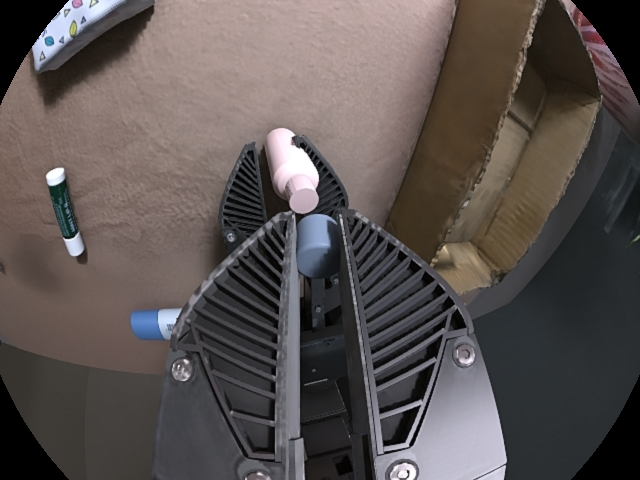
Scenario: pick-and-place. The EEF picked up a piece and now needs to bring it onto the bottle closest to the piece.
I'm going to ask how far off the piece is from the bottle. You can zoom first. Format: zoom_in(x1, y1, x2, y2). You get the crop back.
zoom_in(240, 160, 370, 290)
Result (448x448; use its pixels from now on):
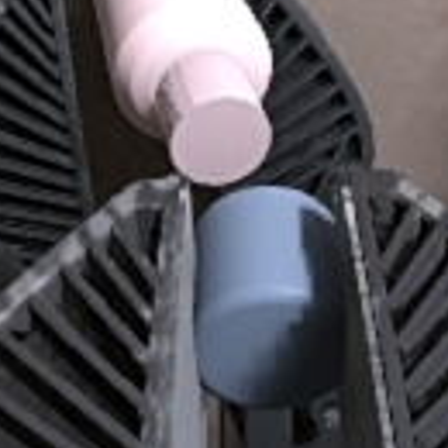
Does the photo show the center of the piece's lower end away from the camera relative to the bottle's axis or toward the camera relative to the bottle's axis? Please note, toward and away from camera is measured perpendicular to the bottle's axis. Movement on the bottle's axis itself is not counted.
away
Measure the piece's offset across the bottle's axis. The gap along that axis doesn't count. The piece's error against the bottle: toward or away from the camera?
Away
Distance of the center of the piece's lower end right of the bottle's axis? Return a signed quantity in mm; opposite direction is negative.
0
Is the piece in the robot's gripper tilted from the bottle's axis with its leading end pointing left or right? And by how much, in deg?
right, 11.9°
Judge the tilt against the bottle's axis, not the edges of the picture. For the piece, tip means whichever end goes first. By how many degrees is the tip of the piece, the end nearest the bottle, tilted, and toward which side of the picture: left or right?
11.9° to the right
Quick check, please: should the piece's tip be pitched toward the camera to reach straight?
Yes
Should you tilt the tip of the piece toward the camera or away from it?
toward
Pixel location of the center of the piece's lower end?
(266, 245)
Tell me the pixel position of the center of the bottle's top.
(221, 142)
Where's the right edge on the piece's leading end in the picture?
(341, 225)
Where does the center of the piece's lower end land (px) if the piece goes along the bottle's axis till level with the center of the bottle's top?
(229, 154)
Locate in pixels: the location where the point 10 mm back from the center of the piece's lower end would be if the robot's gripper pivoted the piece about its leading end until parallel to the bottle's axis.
(294, 316)
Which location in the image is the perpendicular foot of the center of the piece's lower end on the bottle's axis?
(257, 232)
